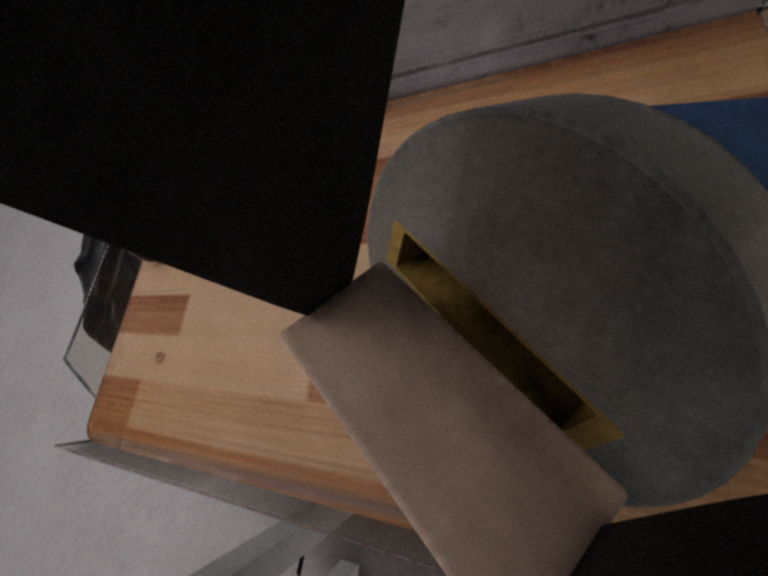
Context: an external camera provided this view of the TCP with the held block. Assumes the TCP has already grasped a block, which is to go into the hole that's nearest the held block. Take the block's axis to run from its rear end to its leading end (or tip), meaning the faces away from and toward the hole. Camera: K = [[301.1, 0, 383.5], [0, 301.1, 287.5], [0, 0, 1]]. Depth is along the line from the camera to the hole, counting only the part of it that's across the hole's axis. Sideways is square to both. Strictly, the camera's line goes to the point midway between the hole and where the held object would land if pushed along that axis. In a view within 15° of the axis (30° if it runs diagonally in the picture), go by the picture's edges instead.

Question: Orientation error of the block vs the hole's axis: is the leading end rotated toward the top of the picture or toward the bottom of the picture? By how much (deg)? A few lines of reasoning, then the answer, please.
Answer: Leading end at (473, 361)
20 mm back along its center line: (402, 429)
If it were straight, that would be at (399, 417)
The difference has a component of 13.5 px toward the bottom of the picture
At about 5.79 px/mm, that's 13.5 / 5.79 = 2.3 mm
Its rear end leans asin(2.3 / 20) = 7° that way, so its leading end points toward the top of the picture
=> Up, 7°

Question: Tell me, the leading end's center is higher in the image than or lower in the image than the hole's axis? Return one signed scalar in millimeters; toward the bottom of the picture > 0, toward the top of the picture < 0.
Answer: 7.1

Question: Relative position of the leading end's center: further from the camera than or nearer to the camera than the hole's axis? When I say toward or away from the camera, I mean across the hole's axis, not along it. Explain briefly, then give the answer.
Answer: Leading end at (473, 361), hole at (472, 322)
Gap along the axis ≈ 11.7 mm
Pushed straight in, it lands at (507, 335)
Its miss has a component of 19.2 px nearer to the camera
Scale that way ≈ 2.69 px/mm
Offset = 19.2 / 2.69 = 7.1 mm
=> Nearer

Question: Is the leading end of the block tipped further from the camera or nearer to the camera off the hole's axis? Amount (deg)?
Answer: Nearer, 13°
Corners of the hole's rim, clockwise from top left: (404, 231), (598, 415), (554, 435), (395, 267)
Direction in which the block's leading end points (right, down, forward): [0.76, -0.58, 0.29]
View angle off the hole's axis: 52°
